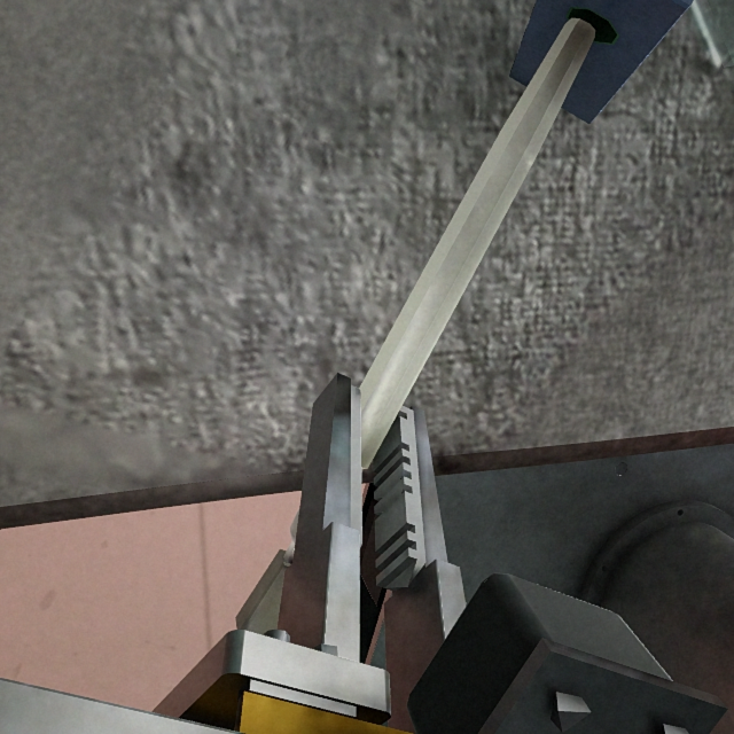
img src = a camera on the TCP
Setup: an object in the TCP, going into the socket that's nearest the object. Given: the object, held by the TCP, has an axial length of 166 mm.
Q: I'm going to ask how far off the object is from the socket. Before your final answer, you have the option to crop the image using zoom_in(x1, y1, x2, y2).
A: zoom_in(500, 0, 660, 160)
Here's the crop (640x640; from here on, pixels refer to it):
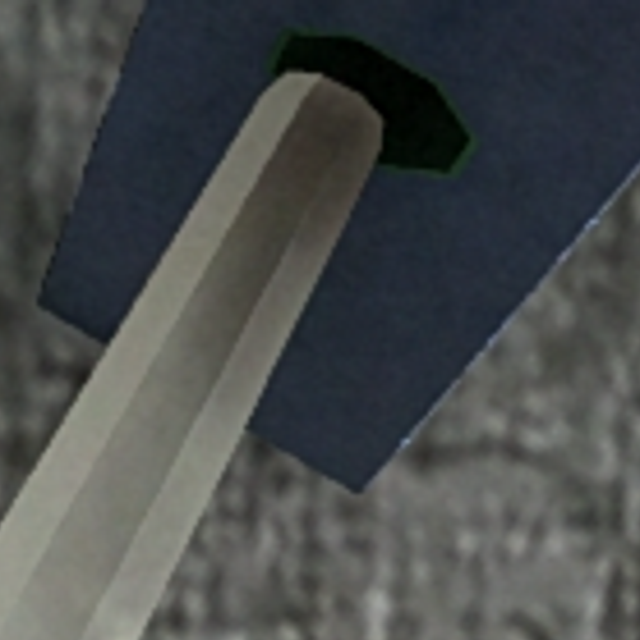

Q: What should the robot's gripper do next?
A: Swing the object's back end 3° left and 5° towards the camera, pivoting on its leading end. Move the object 2 mm right. Then guide it straight in.
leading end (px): x=332, y=102
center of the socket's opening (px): x=370, y=104
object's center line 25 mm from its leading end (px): x=97, y=532
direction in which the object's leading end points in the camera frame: [0.46, -0.87, -0.18]

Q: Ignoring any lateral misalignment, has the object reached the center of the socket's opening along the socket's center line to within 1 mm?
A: yes
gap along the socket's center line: 1 mm
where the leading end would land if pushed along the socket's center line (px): x=340, y=89
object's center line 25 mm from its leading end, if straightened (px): x=81, y=511
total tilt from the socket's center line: 6°
